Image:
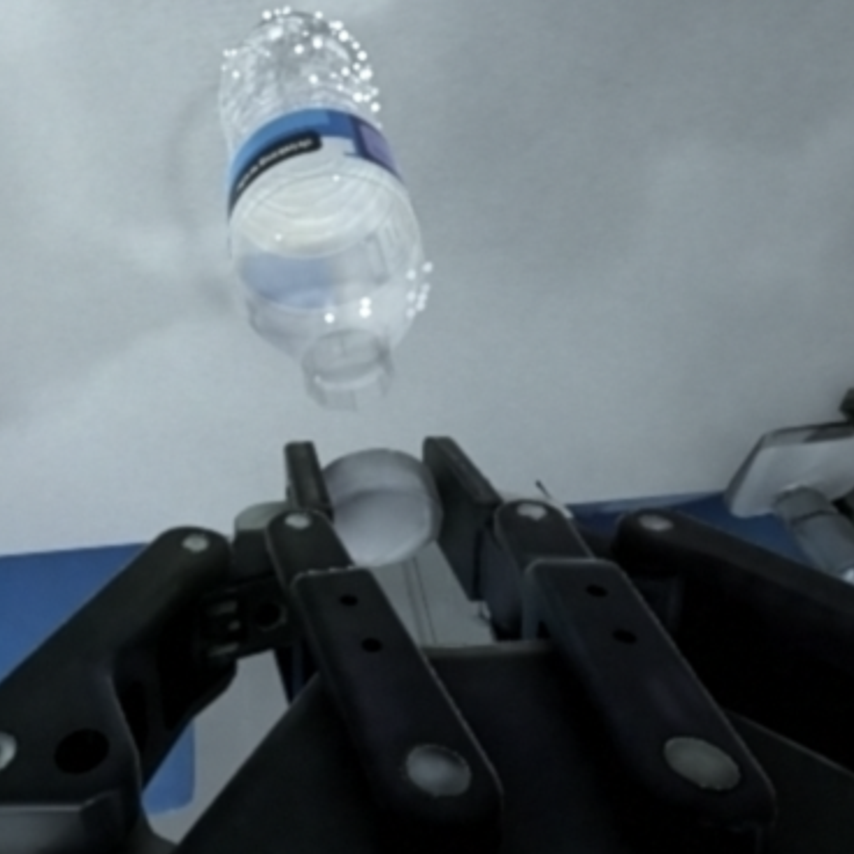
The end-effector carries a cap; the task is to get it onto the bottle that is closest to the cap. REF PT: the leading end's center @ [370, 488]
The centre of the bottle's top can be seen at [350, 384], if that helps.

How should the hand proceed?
Tilt the cap's tail end 6° away from the camera, pivoting on its leading end. Shift the cap 2.6 mm towards the camera. Then guide it straight on.
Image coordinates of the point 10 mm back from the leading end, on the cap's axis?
[378, 522]
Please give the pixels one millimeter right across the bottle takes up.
3.8
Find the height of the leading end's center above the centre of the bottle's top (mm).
31.3 mm
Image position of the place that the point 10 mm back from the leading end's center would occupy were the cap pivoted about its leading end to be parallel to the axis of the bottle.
[377, 525]
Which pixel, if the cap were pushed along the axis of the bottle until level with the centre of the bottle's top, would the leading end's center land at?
[350, 390]
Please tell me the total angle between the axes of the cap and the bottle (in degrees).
6°
